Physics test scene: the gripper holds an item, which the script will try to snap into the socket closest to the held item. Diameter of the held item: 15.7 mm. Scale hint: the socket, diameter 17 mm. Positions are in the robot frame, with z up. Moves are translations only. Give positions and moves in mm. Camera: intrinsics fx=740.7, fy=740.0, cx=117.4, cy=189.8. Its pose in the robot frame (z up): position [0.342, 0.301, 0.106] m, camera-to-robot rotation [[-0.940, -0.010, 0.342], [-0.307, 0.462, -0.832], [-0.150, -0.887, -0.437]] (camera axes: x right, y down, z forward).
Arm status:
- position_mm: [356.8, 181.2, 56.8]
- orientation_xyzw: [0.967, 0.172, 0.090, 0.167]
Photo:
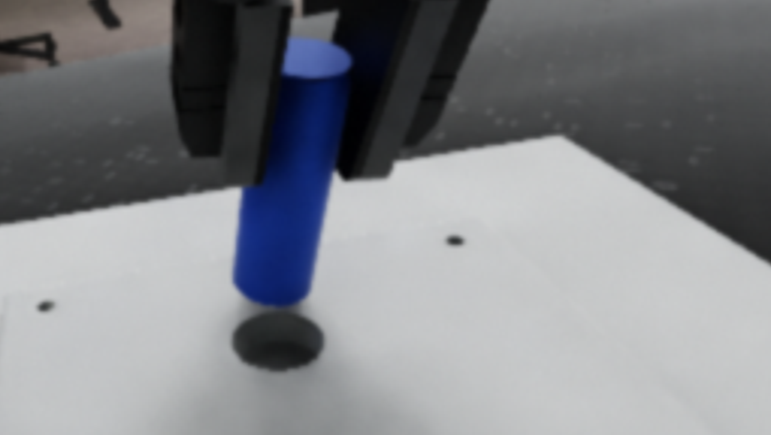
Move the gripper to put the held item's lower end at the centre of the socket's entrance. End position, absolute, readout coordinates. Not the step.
[354.5, 192.4, 51.1]

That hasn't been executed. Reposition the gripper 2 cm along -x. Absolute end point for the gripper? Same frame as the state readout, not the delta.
[336.8, 181.2, 56.8]

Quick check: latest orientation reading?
[0.967, 0.172, 0.090, 0.167]
